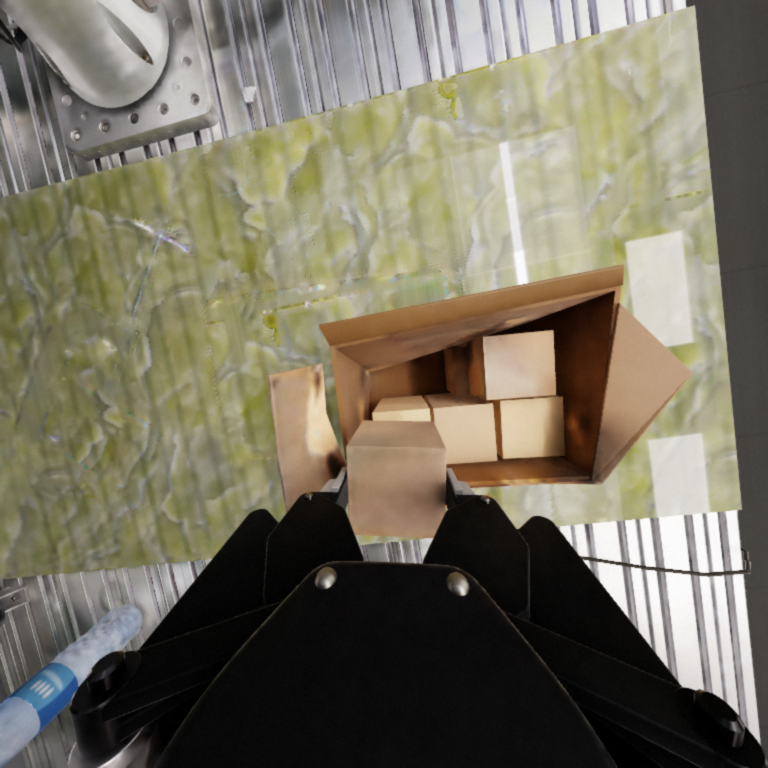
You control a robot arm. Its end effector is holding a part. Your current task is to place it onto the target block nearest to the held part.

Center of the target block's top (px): (402, 439)
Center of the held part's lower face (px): (398, 454)
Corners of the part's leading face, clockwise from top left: (362, 420), (435, 421), (433, 487), (363, 485)
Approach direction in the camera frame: [0.08, -0.07, 0.99]
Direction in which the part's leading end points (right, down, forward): [0.06, -0.14, 0.99]
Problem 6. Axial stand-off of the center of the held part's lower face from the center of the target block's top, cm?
Unclear at this size: probably 1.7 to 4.2 cm. A closer look would help.
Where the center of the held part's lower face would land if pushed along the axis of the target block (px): (399, 439)
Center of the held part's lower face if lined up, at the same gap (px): (402, 453)
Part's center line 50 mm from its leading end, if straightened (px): (396, 483)
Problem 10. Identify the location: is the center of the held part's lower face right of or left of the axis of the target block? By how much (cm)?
Left, 0.3 cm
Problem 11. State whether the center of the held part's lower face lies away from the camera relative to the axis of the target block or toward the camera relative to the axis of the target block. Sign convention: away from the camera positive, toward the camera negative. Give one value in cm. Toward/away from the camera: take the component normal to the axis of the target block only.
0.1
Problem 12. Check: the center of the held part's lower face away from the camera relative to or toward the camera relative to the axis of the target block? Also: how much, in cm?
Away, 0.1 cm
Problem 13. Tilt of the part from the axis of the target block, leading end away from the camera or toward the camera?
Toward
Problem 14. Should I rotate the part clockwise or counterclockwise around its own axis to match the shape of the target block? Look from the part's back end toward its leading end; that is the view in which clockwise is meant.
Counterclockwise
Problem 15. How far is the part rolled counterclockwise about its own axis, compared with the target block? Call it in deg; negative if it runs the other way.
-4
